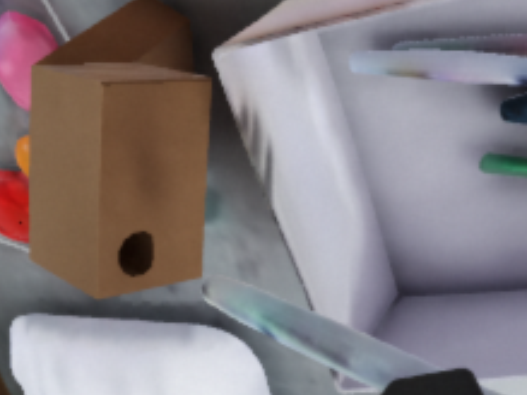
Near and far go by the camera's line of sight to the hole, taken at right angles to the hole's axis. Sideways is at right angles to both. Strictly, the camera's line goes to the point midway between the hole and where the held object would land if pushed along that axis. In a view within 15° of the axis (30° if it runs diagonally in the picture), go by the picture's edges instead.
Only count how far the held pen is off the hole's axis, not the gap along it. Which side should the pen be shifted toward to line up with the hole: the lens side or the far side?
the lens side

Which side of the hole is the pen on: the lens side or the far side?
the far side

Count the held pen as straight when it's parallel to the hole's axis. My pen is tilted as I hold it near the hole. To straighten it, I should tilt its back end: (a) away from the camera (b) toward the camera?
a
